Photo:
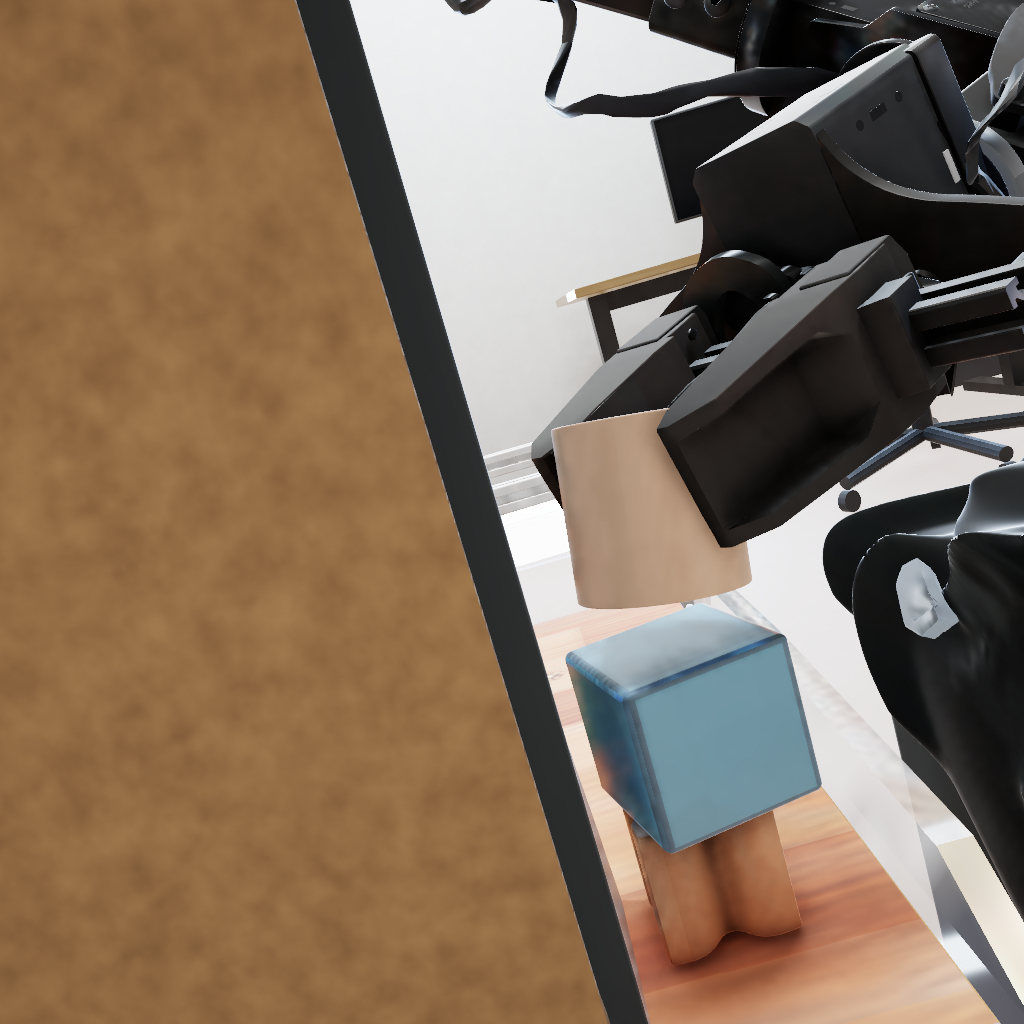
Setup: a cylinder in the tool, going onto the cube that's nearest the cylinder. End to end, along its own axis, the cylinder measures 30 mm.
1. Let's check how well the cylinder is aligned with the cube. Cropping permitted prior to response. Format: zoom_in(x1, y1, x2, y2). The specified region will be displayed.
zoom_in(500, 360, 1000, 860)
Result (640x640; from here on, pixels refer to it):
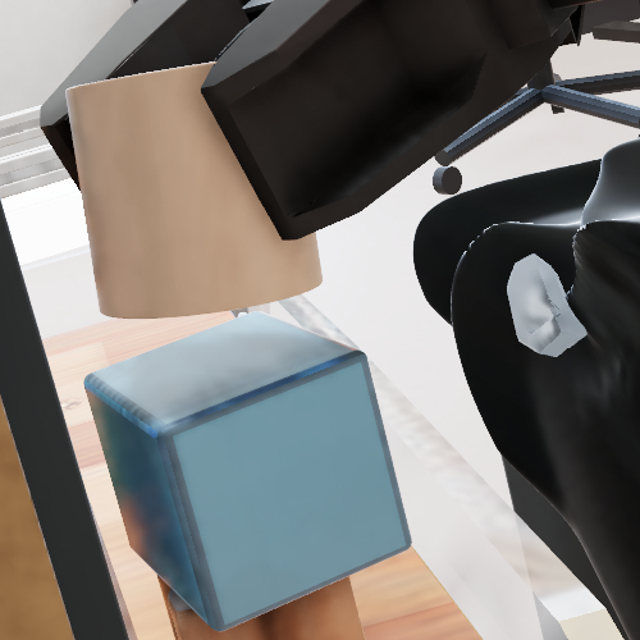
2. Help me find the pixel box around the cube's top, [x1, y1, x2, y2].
[77, 306, 370, 431]
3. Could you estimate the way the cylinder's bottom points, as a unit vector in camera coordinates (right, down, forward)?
[0.16, 0.99, 0.05]
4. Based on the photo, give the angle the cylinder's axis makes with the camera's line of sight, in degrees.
82
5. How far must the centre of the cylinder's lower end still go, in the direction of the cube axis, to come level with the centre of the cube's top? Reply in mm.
10.3 mm
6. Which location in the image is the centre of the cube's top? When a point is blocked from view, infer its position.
[214, 362]
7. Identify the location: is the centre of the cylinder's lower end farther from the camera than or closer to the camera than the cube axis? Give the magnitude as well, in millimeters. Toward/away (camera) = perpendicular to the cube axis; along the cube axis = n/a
3.8 mm closer
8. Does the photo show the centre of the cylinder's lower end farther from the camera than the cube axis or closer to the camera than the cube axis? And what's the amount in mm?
3.8 mm closer
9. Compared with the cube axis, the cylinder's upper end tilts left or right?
right
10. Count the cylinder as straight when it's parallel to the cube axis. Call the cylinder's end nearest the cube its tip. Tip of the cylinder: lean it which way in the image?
Right
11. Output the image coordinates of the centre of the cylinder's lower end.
[209, 296]
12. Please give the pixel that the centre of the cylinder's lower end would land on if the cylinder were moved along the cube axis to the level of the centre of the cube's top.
[229, 368]
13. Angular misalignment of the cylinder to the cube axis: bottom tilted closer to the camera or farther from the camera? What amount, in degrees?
8° closer
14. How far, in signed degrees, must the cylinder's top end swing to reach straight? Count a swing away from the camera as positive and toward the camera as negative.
-8°
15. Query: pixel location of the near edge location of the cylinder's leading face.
[217, 313]
